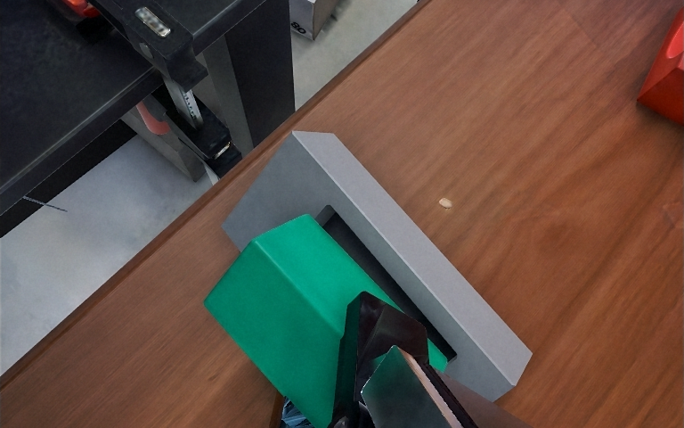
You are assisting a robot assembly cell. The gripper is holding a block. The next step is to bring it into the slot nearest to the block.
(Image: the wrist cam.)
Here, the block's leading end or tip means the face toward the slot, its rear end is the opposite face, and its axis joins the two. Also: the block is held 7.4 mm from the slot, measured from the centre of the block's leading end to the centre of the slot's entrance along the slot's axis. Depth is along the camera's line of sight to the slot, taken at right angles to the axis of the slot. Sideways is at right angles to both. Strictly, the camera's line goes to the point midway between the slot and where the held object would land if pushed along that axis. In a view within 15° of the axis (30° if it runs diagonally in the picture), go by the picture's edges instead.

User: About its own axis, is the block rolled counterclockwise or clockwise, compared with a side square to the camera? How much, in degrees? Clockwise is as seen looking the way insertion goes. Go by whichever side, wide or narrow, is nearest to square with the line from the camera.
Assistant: 1° counterclockwise

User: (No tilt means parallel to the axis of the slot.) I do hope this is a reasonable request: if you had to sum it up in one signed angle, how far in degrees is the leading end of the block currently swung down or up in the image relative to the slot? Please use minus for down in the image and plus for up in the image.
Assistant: +8°

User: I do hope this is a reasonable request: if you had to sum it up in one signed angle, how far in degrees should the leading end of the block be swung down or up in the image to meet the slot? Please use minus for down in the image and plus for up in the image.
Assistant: -8°
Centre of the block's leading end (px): (348, 311)
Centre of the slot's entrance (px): (360, 304)
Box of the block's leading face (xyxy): [259, 210, 451, 410]
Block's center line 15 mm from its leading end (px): (326, 332)
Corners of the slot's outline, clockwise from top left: (328, 202), (459, 356), (393, 409), (277, 261)
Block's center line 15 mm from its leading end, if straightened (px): (322, 326)
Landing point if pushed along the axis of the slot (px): (360, 305)
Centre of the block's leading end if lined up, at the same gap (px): (349, 311)
